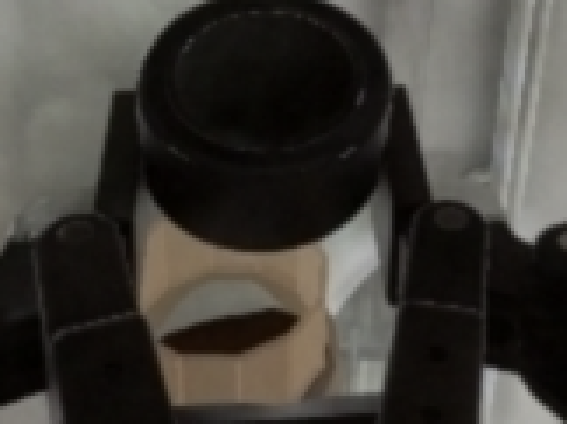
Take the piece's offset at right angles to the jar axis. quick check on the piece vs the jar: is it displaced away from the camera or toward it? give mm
away from the camera, 14.3 mm
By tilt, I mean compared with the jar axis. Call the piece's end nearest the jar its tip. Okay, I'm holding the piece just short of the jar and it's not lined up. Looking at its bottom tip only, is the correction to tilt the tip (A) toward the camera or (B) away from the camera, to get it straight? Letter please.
A
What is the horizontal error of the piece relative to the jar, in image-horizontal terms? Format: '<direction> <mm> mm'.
right 7.3 mm
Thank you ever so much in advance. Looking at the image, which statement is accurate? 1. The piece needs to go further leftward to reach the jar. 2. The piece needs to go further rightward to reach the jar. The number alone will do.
1
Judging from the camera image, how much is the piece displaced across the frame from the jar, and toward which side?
7.3 mm toward the right
